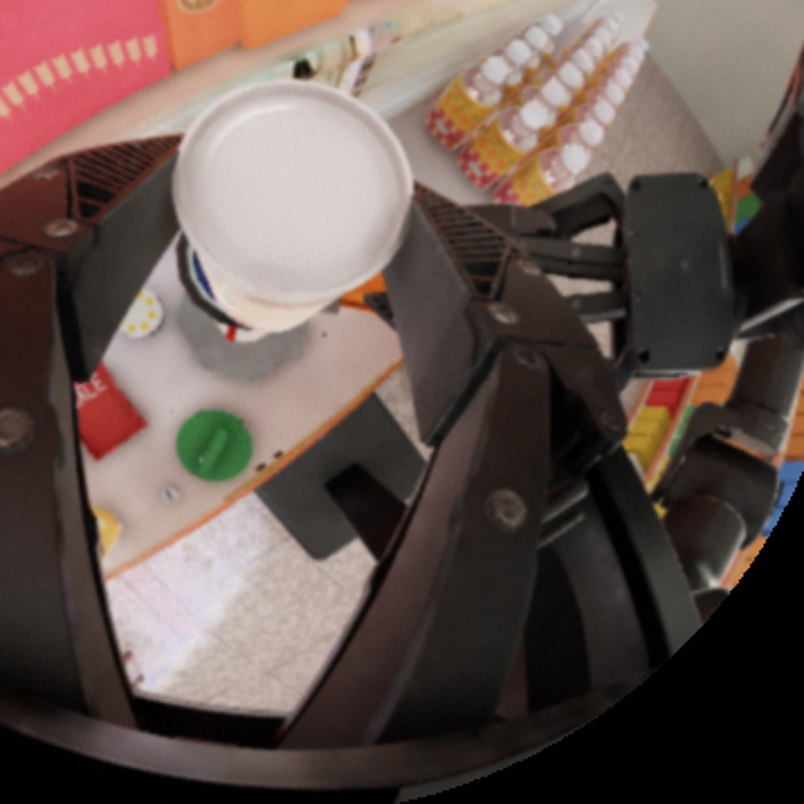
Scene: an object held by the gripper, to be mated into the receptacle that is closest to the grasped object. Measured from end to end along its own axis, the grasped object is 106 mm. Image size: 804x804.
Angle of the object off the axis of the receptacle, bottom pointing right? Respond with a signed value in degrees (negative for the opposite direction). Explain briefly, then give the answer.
Bottom at (269, 270)
50 mm back along its center line: (278, 241)
If it were straight, that would be at (279, 242)
The difference has a component of 1.0 px left
At about 2.65 px/mm, that's 1.0 / 2.65 = 0.4 mm
Its top leans asin(0.4 / 50) = 0° that way
Answer: 0
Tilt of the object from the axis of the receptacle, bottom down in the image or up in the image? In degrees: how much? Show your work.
Bottom at (269, 270)
50 mm back along its center line: (278, 241)
If it were straight, that would be at (279, 242)
The difference has a component of 0.9 px up in the image
At about 2.55 px/mm, that's 0.9 / 2.55 = 0.4 mm
Its top leans asin(0.4 / 50) = 0° that way
Answer: 0°
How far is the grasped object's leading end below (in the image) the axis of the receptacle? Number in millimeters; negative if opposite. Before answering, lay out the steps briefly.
Bottom at (269, 270), receptacle at (251, 253)
Gap along the axis ≈ 5.7 mm
Pushed straight in, it lands at (269, 272)
Its miss has a component of 19.2 px down in the image
Scale that way ≈ 1.9 px/mm
Offset = 19.2 / 1.9 = 10.1 mm
Answer: +10.1
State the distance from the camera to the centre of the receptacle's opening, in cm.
20.7 cm
